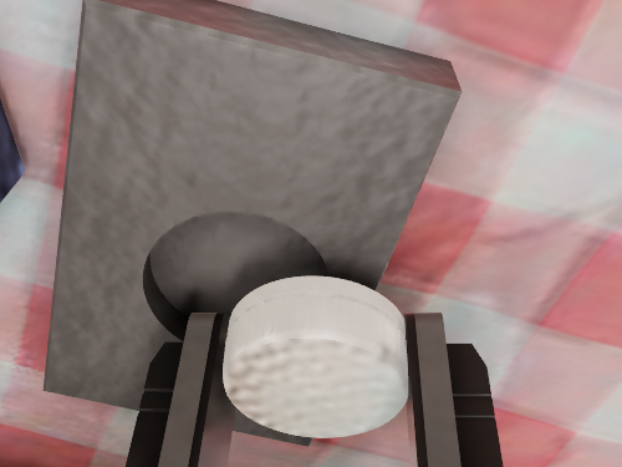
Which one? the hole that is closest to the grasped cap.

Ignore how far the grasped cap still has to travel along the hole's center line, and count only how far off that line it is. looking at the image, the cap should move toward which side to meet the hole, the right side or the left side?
the left side
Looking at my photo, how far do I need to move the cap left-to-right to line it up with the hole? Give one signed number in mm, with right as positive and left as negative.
-17.2 mm
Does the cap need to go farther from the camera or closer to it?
Closer to the camera, by 1.2 mm.
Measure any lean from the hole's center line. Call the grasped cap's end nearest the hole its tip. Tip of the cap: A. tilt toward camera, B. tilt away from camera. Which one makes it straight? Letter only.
B
